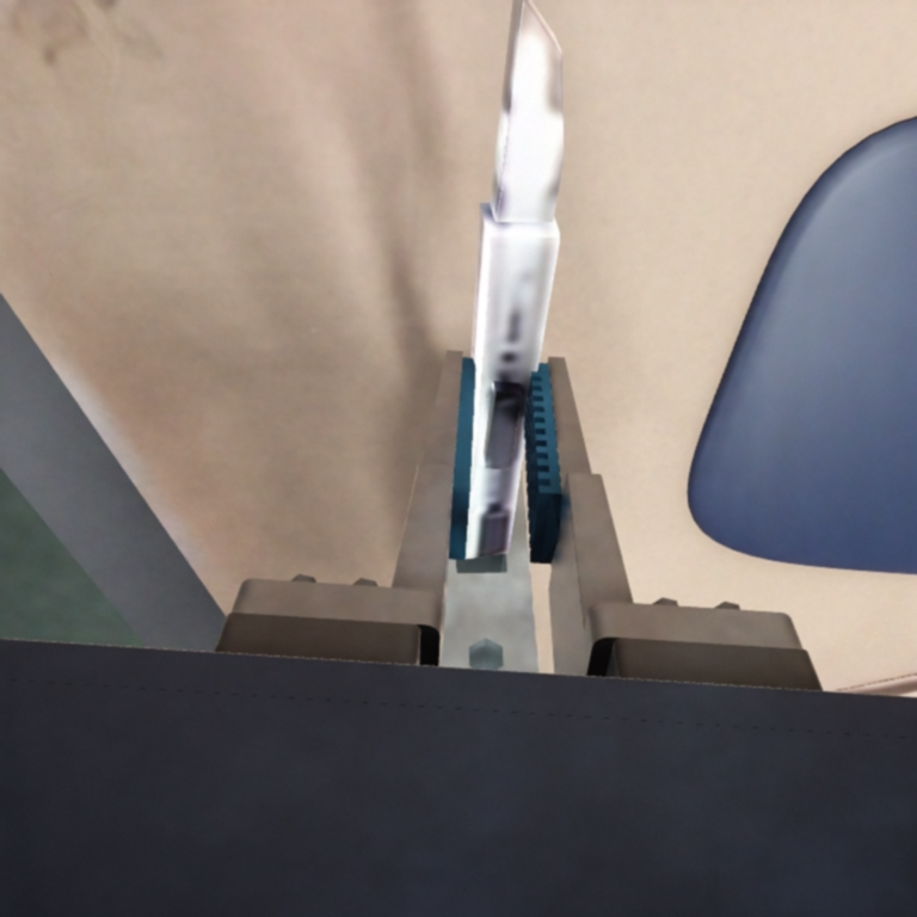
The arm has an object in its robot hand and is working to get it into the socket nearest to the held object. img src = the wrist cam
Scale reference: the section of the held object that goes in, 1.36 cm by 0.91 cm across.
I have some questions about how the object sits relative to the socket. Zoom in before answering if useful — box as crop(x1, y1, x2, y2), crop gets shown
crop(430, 430, 620, 620)
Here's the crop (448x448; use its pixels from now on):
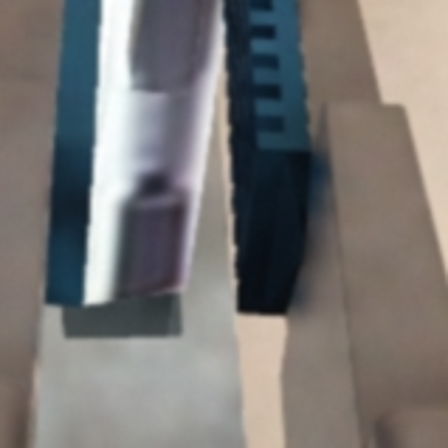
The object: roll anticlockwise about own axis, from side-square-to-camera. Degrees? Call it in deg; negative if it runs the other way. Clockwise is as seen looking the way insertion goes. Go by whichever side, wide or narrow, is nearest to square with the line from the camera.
18
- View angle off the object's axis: 28°
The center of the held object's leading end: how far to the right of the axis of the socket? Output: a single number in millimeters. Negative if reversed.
1
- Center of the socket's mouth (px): [121, 299]
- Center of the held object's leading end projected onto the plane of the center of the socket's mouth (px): [125, 296]
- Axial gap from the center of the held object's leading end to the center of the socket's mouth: 7 mm
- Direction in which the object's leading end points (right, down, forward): [-0.03, 0.55, 0.83]
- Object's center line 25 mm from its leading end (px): [140, 172]
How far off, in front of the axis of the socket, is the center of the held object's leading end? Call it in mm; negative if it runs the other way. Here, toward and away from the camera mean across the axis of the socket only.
0
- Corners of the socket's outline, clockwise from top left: [60, 262], [178, 260], [183, 336], [62, 338]
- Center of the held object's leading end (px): [127, 272]
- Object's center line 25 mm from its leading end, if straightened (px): [137, 169]
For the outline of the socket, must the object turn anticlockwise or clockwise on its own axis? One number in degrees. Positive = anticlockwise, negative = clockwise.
-9
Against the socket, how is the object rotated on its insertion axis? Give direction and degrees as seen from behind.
Anticlockwise 9°
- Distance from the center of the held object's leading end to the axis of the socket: 1 mm
